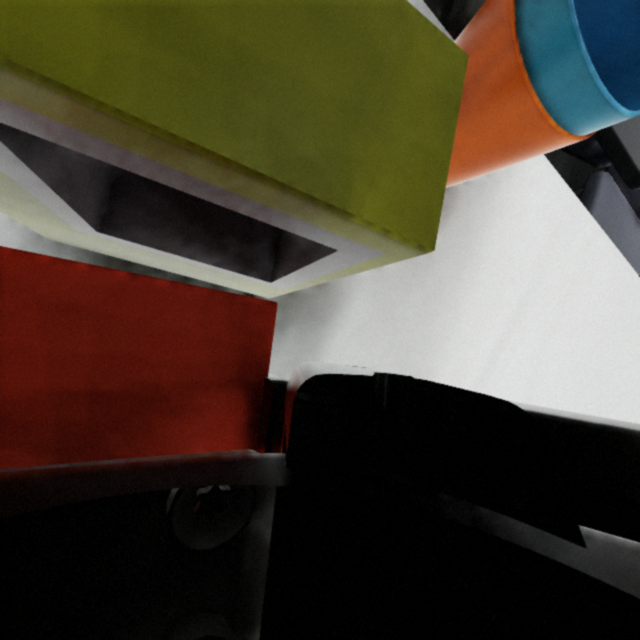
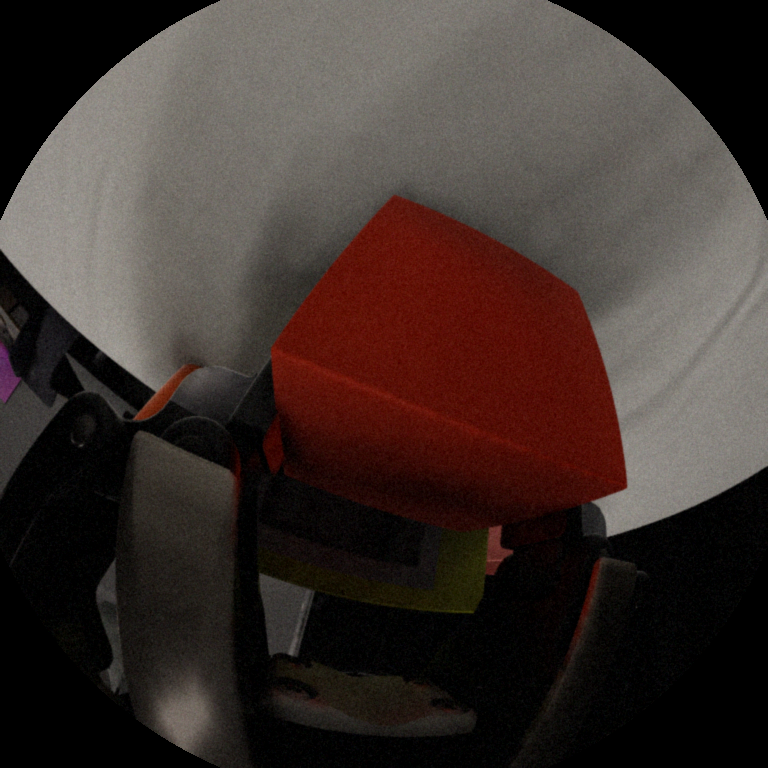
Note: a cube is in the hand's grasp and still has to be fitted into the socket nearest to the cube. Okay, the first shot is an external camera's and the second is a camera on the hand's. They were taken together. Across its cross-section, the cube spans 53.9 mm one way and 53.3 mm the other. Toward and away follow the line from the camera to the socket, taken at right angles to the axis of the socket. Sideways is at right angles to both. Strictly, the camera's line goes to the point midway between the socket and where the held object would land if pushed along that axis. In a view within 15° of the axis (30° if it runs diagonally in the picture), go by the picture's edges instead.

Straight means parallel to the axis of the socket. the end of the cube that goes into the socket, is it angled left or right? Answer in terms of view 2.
right
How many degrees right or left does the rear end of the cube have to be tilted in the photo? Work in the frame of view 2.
5° right.
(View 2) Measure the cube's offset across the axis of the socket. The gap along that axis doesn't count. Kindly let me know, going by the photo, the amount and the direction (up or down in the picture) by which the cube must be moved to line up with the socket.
Down, 10.1 mm
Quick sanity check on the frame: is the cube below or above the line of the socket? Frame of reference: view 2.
Above
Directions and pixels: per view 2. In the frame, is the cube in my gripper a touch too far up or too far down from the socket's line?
up
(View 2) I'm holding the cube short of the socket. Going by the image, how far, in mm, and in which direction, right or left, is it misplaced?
9.0 mm, right
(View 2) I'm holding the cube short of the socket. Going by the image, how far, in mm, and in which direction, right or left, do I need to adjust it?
9.0 mm, left
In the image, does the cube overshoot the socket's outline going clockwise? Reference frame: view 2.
Yes.
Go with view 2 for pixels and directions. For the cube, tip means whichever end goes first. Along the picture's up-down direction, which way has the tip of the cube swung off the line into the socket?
Upward
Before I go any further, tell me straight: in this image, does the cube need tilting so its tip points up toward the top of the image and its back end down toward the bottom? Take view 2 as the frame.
No
